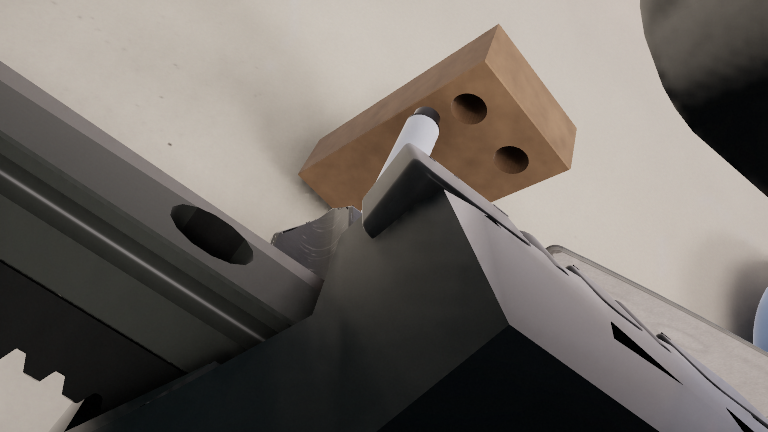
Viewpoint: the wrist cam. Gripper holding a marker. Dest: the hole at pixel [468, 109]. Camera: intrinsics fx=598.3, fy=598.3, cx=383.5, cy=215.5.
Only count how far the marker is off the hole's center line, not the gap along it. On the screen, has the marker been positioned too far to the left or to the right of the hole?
It has been positioned too far to the left.
